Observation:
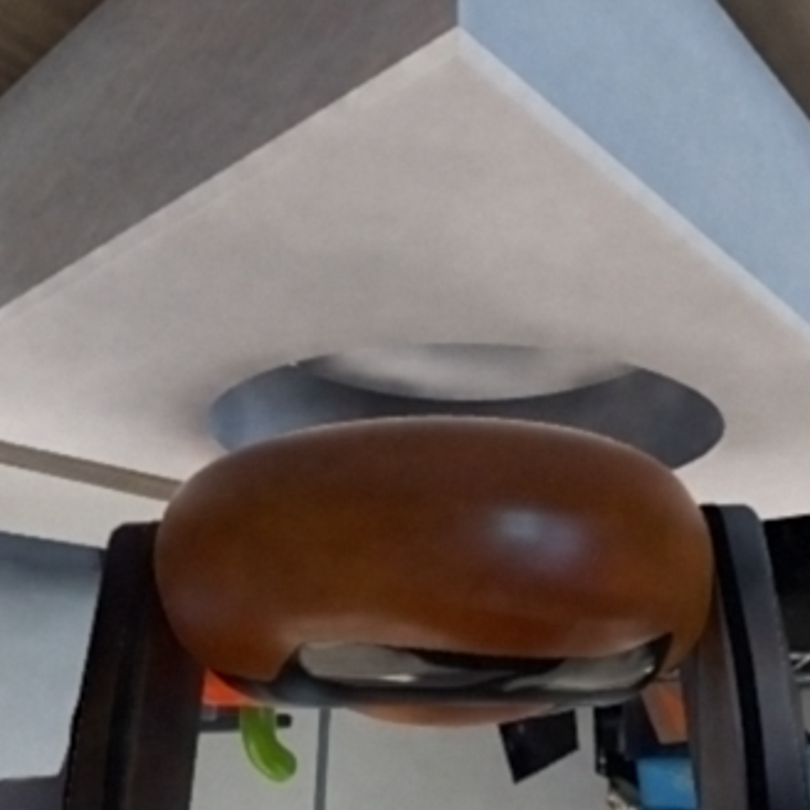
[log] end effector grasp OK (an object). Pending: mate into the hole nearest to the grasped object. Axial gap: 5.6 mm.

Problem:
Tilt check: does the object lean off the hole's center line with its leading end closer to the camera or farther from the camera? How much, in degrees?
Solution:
closer, 1°

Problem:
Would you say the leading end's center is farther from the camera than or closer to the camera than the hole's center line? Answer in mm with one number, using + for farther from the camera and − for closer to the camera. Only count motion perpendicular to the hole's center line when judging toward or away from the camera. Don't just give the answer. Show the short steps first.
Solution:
Leading end at (433, 473), hole at (464, 443)
Gap along the axis ≈ 5.6 mm
Pushed straight in, it lands at (433, 430)
Its miss has a component of 13.1 px closer to the camera
Scale that way ≈ 2.35 px/mm
Offset = 13.1 / 2.35 = 5.6 mm
=> -5.6

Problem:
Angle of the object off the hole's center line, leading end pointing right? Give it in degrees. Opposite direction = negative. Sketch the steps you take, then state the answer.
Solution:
Leading end at (433, 473)
20 mm back along its center line: (437, 641)
If it were straight, that would be at (431, 641)
The difference has a component of 5.3 px right
At about 8.66 px/mm, that's 5.3 / 8.66 = 0.6 mm
Its rear end leans asin(0.6 / 20) = 2° that way, so its leading end points left
=> -2
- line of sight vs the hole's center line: 73°
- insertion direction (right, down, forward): [0.00, -0.95, 0.31]
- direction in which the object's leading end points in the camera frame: [-0.03, -0.96, 0.29]
